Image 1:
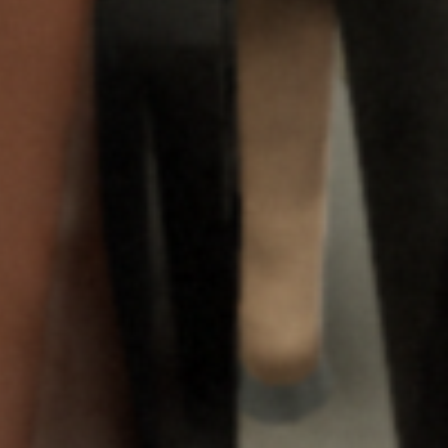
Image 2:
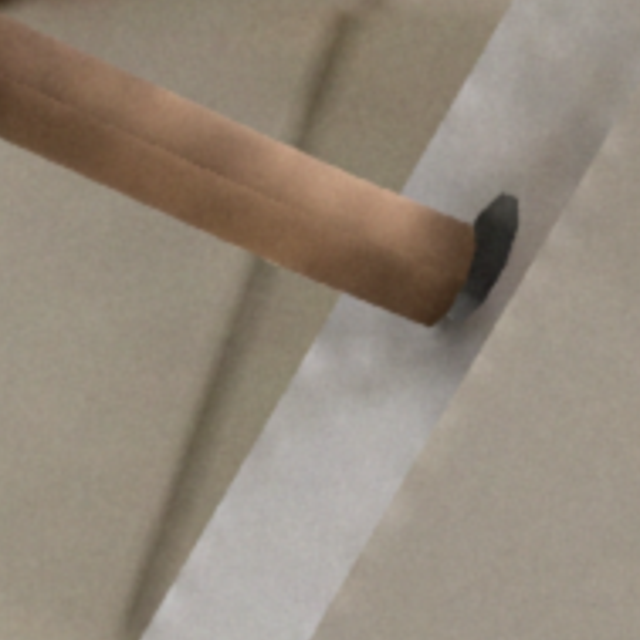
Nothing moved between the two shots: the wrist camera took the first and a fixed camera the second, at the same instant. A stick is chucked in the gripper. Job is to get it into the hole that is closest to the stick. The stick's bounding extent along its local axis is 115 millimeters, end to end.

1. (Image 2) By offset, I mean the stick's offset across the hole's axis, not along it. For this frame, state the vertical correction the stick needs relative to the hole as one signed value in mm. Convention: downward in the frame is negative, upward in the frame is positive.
+2.1 mm

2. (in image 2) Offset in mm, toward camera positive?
-1.5 mm

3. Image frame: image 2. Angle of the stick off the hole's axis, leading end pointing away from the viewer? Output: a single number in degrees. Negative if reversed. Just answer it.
-1.5
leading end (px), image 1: (280, 352)
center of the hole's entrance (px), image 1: (280, 381)
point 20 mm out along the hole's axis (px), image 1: (277, 242)
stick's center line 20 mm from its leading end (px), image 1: (281, 204)
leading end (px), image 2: (448, 276)
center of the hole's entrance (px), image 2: (482, 256)
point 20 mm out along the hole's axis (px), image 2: (211, 134)
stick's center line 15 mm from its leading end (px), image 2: (244, 187)
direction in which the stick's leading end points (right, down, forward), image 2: [0.88, 0.38, 0.28]
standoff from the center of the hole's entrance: 1.0 mm
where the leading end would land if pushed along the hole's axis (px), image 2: (461, 282)
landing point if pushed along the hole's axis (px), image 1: (280, 358)
